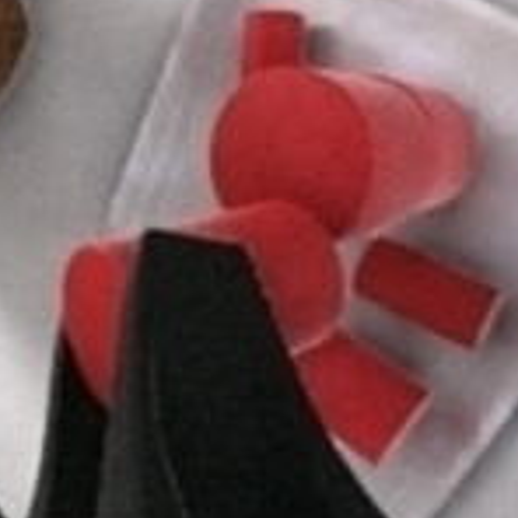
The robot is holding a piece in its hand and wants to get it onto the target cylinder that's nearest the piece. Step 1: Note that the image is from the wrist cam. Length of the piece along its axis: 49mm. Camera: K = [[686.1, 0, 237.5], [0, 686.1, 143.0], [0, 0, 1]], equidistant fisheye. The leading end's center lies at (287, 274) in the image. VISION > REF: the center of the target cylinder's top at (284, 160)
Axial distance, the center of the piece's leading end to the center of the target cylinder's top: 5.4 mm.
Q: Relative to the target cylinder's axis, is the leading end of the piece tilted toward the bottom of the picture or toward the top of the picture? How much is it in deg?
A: Up, 3°
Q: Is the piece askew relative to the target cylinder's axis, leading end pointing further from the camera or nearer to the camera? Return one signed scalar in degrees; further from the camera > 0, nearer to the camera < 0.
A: -15
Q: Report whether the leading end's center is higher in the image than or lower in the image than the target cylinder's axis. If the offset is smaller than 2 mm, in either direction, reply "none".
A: Lower
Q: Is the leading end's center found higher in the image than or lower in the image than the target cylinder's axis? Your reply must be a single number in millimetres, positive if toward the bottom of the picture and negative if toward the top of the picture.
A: 26.3
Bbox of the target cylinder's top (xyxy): [208, 65, 370, 253]
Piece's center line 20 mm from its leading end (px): (222, 297)
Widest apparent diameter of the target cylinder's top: 188 px
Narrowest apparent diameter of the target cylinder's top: 163 px
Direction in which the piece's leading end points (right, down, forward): [0.74, -0.12, 0.67]
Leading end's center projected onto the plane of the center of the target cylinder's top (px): (298, 270)
